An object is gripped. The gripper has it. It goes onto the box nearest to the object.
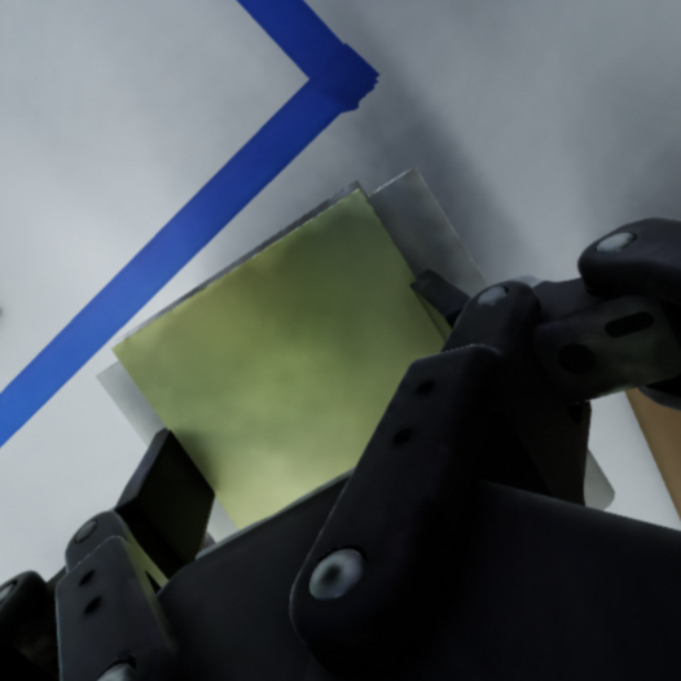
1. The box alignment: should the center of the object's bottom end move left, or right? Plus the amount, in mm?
right, 8.9 mm
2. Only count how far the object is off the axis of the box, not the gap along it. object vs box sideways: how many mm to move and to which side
8.9 mm, right
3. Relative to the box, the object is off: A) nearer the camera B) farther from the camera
A
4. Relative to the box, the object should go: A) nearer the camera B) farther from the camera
B
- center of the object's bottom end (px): (312, 382)
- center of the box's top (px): (343, 436)
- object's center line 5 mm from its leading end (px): (311, 388)
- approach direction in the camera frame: [0.08, -0.18, 0.98]
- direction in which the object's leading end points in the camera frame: [0.09, -0.19, 0.98]
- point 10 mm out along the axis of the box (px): (344, 451)
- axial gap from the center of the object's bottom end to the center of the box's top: 4.9 mm
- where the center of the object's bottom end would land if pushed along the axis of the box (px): (312, 376)
